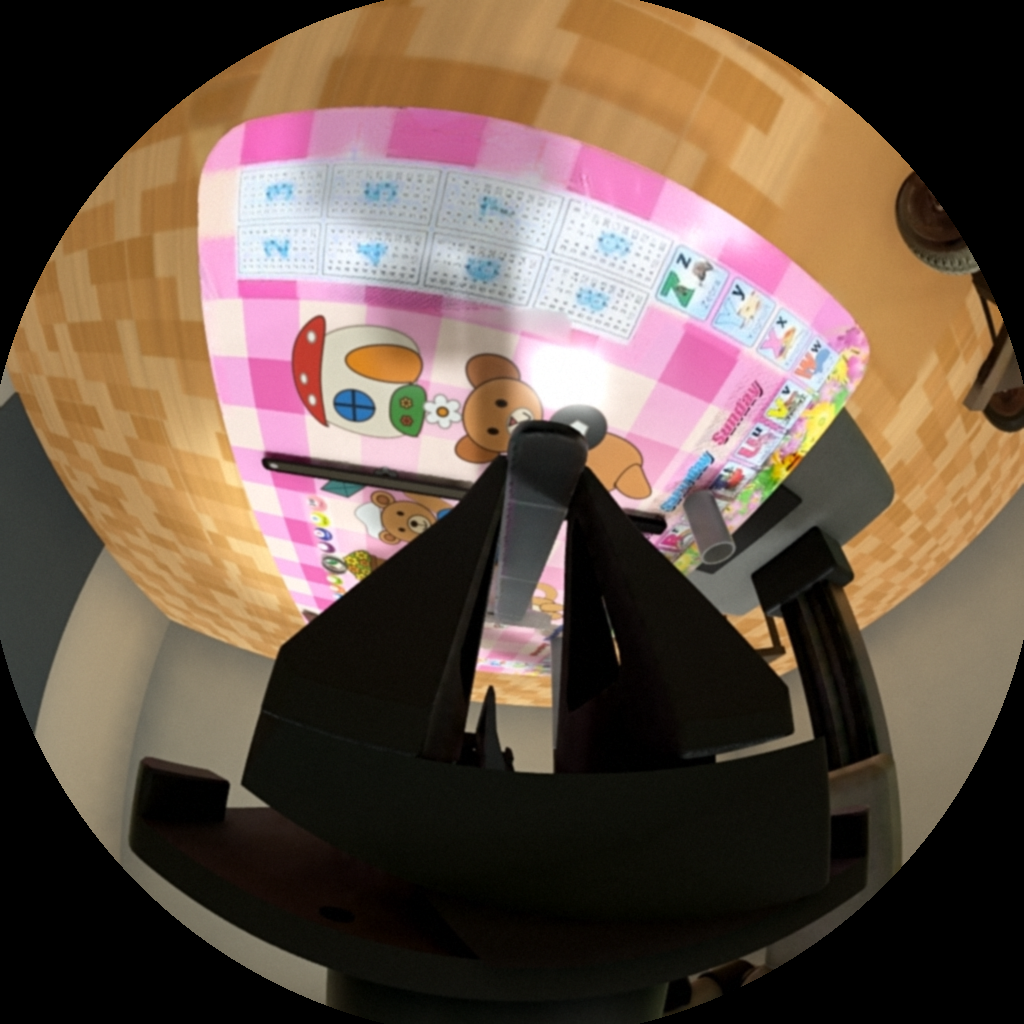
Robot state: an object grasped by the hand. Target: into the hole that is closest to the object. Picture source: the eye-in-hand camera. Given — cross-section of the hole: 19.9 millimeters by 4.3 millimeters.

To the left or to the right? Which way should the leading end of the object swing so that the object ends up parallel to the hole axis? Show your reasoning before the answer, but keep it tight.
Leading end at (507, 618)
50 mm back along its center line: (512, 597)
If it were straight, that would be at (526, 627)
The difference has a component of 12.4 px to the left
At about 1.79 px/mm, that's 12.4 / 1.79 = 6.9 mm
Its rear end leans asin(6.9 / 50) = 8° that way, so its leading end points to the right
Final answer: left

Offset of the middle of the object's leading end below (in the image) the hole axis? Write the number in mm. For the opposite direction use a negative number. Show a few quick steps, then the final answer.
Leading end at (507, 618), hole at (500, 616)
Gap along the axis ≈ 1.7 mm
Pushed straight in, it lands at (507, 618)
Its miss has a component of 2.0 px toward the bottom of the picture
Scale that way ≈ 1.45 px/mm
Offset = 2.0 / 1.45 = 1.4 mm
Final answer: 1.4

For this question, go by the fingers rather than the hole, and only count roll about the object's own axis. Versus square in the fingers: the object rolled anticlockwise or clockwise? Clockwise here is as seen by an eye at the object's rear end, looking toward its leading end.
clockwise

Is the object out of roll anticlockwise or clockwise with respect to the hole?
clockwise

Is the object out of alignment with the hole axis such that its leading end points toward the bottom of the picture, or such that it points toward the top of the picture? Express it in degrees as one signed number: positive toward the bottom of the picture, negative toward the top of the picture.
19

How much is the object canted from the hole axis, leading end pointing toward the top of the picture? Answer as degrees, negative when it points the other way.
-19

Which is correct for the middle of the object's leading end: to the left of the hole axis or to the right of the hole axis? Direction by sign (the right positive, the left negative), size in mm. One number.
4.2

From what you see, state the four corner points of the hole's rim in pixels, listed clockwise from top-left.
(487, 611), (515, 615), (514, 621), (486, 617)

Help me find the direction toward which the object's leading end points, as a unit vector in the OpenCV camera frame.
[-0.07, 0.50, 0.86]

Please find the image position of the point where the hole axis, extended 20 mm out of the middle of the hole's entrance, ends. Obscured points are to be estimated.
(507, 619)
